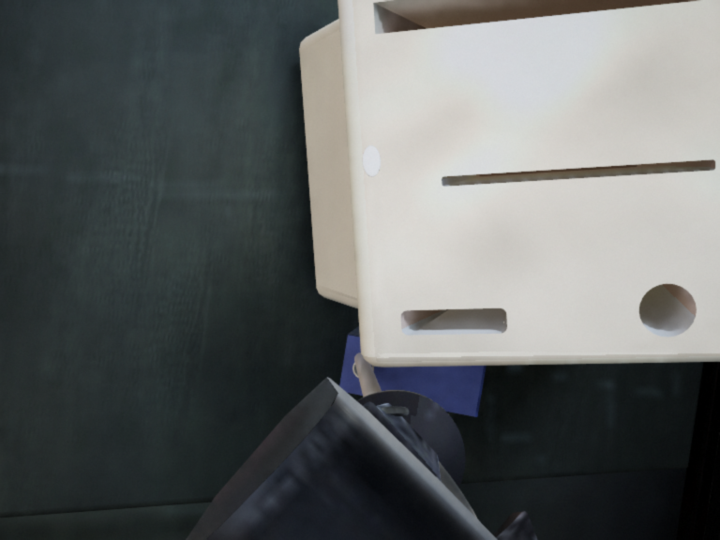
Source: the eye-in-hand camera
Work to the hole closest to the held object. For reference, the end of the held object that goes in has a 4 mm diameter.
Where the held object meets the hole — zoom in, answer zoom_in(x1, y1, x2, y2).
zoom_in(290, 320, 390, 420)
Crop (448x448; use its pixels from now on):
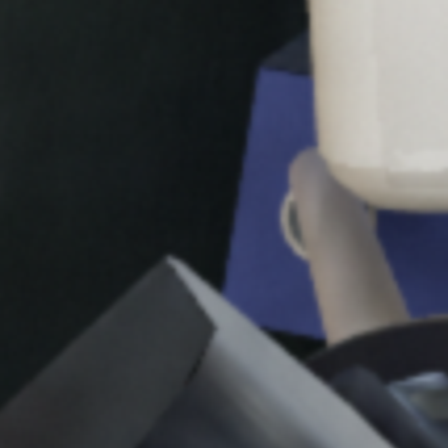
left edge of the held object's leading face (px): (287, 173)
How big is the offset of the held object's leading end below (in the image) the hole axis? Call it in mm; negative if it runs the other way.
-2.8
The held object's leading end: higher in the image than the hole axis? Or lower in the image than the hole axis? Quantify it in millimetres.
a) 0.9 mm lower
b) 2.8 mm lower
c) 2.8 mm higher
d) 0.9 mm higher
c
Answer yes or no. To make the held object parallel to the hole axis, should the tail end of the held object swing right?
no
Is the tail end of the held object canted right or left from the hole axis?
right
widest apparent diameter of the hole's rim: 83 px
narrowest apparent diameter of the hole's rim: 80 px
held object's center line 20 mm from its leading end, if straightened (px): (267, 224)
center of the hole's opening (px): (328, 218)
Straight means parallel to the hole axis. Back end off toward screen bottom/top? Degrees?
Toward screen bottom, 4°
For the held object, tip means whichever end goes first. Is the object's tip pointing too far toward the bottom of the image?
No
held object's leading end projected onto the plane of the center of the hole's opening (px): (318, 171)
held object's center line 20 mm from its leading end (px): (343, 253)
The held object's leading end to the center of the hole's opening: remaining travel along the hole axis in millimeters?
Can't tell exactly when looking along the axis: roughly 0 to 16 mm. A side view would help.
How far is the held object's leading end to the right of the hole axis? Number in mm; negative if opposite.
-0.6
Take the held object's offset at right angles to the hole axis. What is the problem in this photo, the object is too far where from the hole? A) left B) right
A
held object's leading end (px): (317, 172)
